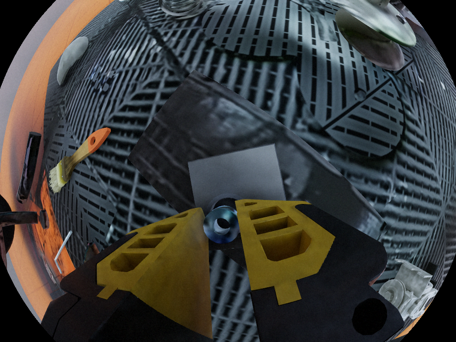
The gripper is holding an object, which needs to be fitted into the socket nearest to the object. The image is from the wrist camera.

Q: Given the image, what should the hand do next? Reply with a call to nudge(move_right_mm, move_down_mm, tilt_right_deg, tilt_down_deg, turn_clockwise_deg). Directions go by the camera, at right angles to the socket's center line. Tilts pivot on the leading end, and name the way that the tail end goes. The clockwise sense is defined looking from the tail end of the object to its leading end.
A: nudge(1.2, -1.3, -2, 1, 0)
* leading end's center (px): (225, 221)
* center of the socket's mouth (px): (228, 217)
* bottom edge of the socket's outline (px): (228, 235)
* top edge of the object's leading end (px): (225, 205)
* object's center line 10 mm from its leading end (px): (222, 225)
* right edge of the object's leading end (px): (241, 221)
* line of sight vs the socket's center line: 16°
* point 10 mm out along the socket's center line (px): (225, 221)
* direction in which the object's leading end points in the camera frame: [0.13, 0.07, 0.99]
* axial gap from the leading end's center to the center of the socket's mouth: 4.7 mm
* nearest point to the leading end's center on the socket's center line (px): (227, 218)
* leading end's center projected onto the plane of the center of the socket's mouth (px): (226, 219)
